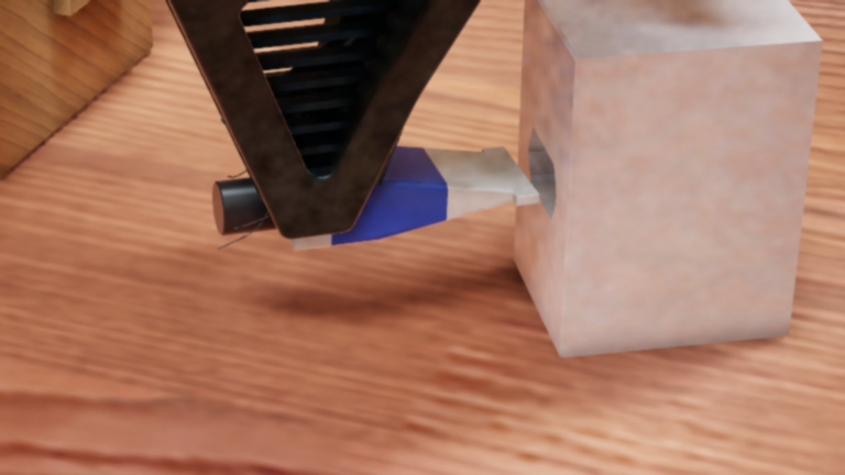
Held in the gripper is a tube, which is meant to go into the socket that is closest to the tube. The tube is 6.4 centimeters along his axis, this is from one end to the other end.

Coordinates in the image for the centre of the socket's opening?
[542, 173]

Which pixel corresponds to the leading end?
[521, 174]

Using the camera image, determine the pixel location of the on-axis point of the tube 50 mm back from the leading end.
[286, 200]

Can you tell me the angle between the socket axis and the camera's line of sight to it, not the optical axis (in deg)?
76 degrees

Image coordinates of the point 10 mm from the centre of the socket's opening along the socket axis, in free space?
[495, 177]

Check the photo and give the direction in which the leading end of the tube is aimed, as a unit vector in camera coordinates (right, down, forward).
[0.95, -0.11, 0.28]

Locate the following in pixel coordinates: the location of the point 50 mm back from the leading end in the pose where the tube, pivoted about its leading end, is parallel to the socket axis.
[281, 194]

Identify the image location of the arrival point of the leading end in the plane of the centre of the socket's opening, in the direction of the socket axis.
[541, 172]

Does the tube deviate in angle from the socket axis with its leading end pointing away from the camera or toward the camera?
Away

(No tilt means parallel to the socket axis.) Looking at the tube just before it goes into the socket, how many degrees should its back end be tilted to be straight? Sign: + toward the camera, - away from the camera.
-6°

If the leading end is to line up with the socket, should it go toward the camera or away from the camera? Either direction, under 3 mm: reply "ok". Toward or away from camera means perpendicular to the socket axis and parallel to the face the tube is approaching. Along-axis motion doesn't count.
ok

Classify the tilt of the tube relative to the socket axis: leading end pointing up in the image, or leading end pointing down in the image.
Up

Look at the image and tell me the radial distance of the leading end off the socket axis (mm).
0.4 mm

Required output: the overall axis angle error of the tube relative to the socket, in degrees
6 degrees
